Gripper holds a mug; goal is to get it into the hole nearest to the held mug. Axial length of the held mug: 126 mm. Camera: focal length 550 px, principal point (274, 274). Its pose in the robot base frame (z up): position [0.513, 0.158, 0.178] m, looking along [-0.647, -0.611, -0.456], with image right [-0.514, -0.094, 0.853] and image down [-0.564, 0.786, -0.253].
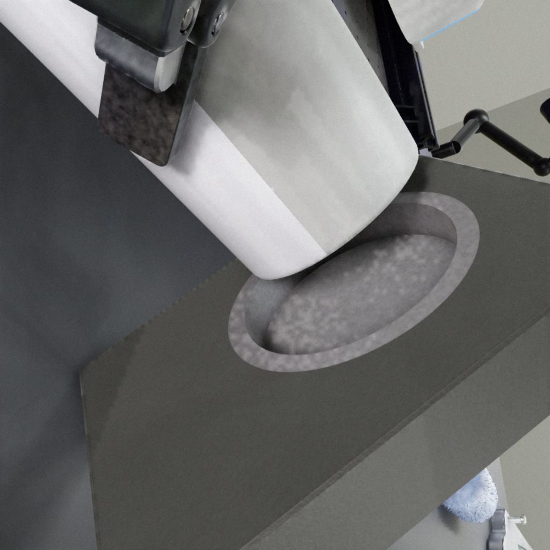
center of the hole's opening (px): (343, 270)
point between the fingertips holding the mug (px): (197, 110)
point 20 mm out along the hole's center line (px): (317, 222)
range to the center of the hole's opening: 18.2 cm
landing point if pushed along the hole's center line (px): (343, 231)
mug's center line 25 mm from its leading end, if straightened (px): (301, 152)
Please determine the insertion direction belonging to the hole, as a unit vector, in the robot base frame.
[-0.97, 0.26, 0.00]
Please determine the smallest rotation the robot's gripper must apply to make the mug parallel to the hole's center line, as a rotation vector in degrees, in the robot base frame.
[-3, -12, 3]
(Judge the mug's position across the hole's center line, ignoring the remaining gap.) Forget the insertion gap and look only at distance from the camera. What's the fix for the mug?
Move it toward the camera.
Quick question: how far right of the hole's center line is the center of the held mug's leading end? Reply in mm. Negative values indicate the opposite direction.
6
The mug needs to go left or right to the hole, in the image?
Left
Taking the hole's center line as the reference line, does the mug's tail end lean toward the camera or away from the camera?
away
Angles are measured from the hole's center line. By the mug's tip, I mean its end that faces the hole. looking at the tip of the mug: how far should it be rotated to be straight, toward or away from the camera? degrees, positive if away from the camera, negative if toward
+7.3°
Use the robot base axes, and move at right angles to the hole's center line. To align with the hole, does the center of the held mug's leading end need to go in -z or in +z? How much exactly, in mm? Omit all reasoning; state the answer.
+z, 3 mm
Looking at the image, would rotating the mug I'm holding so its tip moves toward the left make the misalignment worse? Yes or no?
No
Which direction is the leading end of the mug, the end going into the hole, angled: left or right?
right
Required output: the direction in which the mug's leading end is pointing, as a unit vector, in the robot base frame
[-0.93, 0.30, 0.21]
